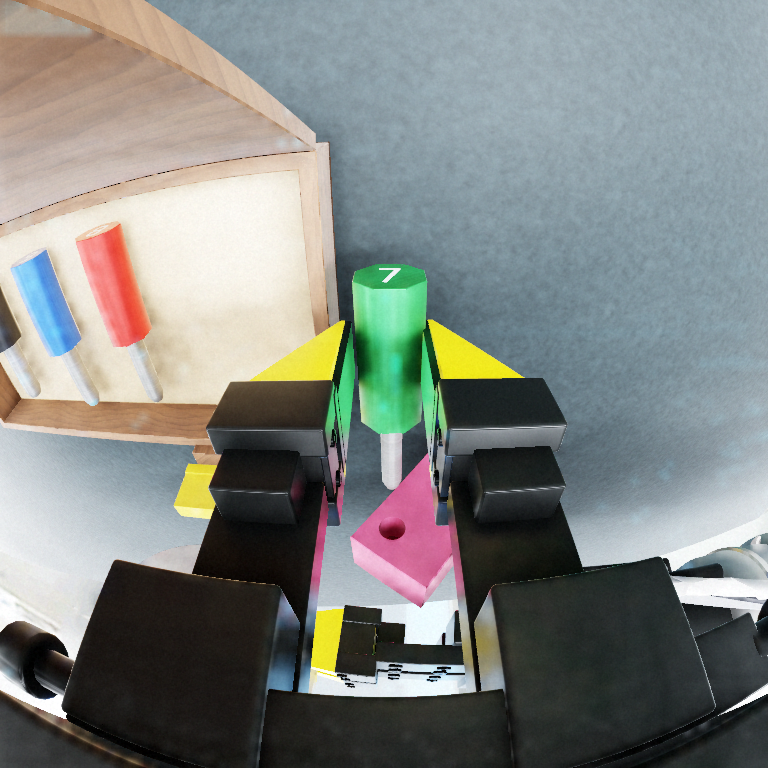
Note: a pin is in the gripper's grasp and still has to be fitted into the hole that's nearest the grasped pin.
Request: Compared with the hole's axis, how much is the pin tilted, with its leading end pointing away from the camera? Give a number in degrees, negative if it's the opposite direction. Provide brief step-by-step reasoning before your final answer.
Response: If it were straight, the pin would be seen about 35° from end-on
It's seen about 39° from end-on
Its tail end leans 39 - 35 = 4° away from the camera, so its leading end points towards the camera
So: -4
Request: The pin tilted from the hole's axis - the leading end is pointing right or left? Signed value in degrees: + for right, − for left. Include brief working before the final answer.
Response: Leading end at [391, 485]
50 mm back along its center line: [390, 374]
If it were straight, that would be at [393, 382]
The difference has a component of 3.2 px left
At about 3.54 px/mm, that's 3.2 / 3.54 = 0.9 mm
Its tail end leans asin(0.9 / 50) = 1° that way, so its leading end points right
So: 1
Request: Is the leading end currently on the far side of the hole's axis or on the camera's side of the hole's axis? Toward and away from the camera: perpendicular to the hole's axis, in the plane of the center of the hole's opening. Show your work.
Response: Leading end at [391, 485], hole at [392, 528]
Gap along the axis ≈ 16.9 mm
Pushed straight in, it lands at [391, 509]
Its miss has a component of 19.1 px away from the camera
Scale that way ≈ 2.14 px/mm
Offset = 19.1 / 2.14 = 8.9 mm
So: far side
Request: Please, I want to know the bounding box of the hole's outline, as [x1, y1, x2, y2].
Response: [378, 516, 405, 539]
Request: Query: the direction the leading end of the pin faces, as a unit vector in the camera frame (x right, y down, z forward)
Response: [0.02, 0.81, 0.59]
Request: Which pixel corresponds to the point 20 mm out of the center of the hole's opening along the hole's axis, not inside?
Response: [392, 501]
